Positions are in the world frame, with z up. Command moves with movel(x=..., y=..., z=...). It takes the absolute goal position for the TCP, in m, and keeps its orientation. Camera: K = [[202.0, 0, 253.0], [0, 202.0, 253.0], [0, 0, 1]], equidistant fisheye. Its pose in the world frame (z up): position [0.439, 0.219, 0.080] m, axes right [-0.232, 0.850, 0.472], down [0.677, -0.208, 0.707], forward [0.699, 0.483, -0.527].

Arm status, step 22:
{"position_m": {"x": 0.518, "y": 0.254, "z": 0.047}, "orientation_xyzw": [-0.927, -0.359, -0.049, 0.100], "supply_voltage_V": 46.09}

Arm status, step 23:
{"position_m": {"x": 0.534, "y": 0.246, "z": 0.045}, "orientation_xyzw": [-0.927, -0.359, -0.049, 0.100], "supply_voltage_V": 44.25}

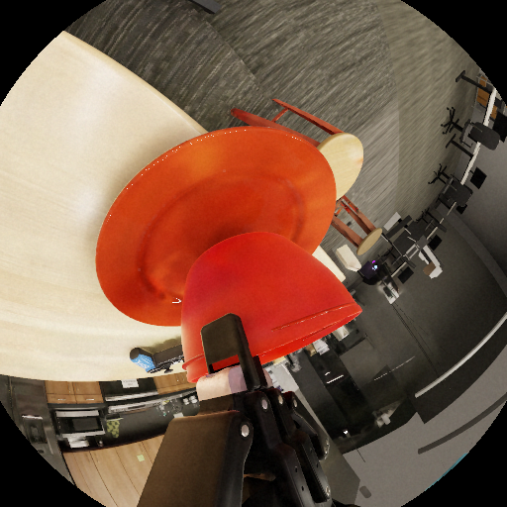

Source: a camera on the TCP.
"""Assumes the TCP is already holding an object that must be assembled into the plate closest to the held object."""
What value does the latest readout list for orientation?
[-0.927, -0.359, -0.049, 0.100]
